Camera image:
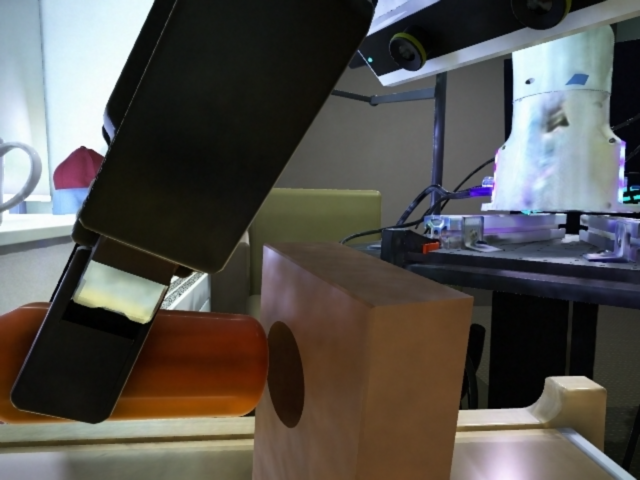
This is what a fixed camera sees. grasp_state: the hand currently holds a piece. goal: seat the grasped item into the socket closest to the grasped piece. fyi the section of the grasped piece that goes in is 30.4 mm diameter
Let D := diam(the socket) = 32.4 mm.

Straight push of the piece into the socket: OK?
Not yet. Tilt the piece's rear end 9° toward the bottom of the picture and 3° to the far side, pivoting on its leading end. Shift the piece 4.0 mm toward the bottom of the picture and 4.0 mm to the near side. Then guide it straight in.

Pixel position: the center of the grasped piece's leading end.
(255, 363)

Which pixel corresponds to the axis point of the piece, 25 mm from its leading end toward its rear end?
(174, 361)

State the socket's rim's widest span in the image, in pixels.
108 px

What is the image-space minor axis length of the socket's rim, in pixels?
37 px

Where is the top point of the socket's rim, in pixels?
(276, 321)

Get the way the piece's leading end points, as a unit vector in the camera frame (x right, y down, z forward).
[0.88, 0.15, 0.45]

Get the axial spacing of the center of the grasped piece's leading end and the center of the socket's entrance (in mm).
7.2 mm

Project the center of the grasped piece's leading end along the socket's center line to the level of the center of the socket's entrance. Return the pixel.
(277, 360)
